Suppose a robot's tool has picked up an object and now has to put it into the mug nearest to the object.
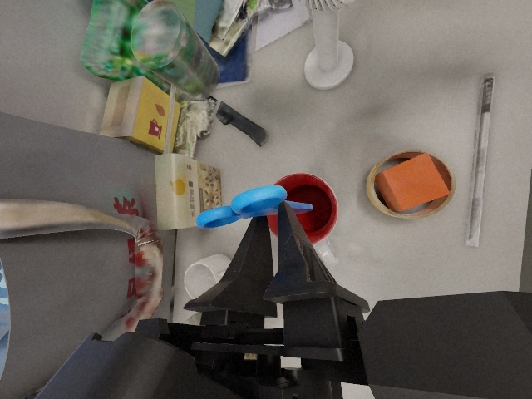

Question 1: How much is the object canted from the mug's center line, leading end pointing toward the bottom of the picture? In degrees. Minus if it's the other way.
1

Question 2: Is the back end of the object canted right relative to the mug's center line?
no

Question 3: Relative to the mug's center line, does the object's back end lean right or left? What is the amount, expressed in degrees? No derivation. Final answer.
17° left

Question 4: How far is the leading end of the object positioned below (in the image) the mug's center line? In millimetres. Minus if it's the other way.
-0.8

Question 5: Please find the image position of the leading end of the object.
[308, 208]

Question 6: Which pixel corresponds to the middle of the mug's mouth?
[298, 209]

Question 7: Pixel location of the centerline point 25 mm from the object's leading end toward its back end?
[298, 208]

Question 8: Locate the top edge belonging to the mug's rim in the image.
[298, 174]

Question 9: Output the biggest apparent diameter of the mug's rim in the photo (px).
70

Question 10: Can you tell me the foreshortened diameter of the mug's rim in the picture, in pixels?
69

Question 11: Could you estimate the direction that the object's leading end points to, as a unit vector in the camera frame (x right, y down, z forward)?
[0.57, 0.05, 0.82]

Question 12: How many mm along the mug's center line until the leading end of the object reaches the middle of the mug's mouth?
Unclear from nearly end-on: about 0 to 17 mm. A side view would settle it.

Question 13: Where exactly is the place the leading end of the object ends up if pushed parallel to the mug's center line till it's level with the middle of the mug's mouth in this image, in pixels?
[308, 208]
